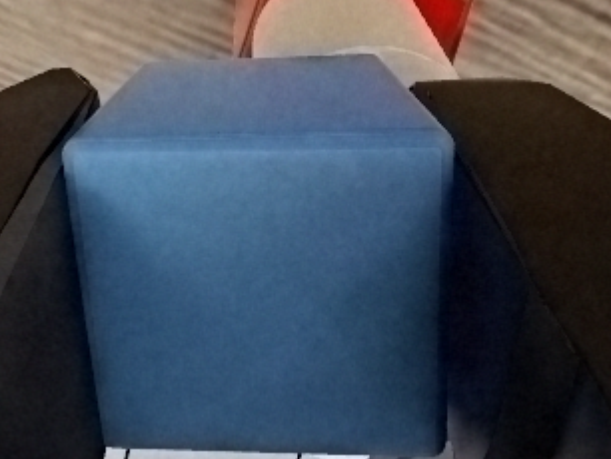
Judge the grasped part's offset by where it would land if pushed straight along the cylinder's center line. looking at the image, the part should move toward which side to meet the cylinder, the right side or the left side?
the right side
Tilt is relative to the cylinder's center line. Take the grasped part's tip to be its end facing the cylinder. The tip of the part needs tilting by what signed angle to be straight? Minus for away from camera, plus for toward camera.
+17°
